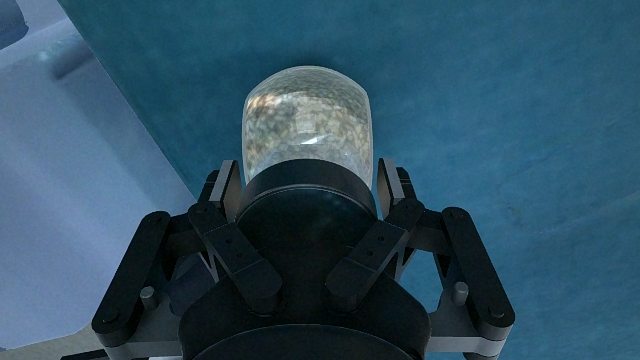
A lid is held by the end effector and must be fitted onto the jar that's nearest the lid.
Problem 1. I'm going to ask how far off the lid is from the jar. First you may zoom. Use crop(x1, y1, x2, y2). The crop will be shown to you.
crop(190, 70, 400, 280)
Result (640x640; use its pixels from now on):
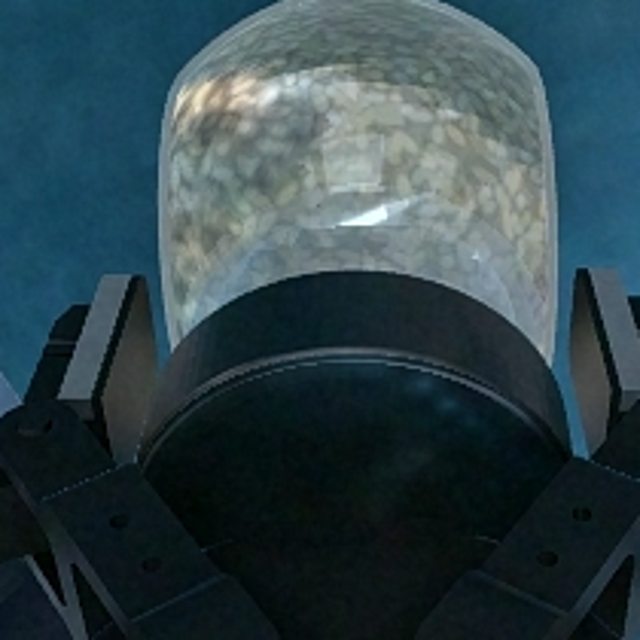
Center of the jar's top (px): (363, 420)
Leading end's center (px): (358, 442)
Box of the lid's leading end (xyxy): [148, 266, 565, 586]
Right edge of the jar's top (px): (548, 421)
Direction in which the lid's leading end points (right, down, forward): [-0.01, -0.59, 0.81]
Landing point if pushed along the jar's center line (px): (358, 408)
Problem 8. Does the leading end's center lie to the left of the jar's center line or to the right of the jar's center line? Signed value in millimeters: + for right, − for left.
-0.9
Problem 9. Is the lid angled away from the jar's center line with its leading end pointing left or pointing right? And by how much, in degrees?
Right, 1 degree
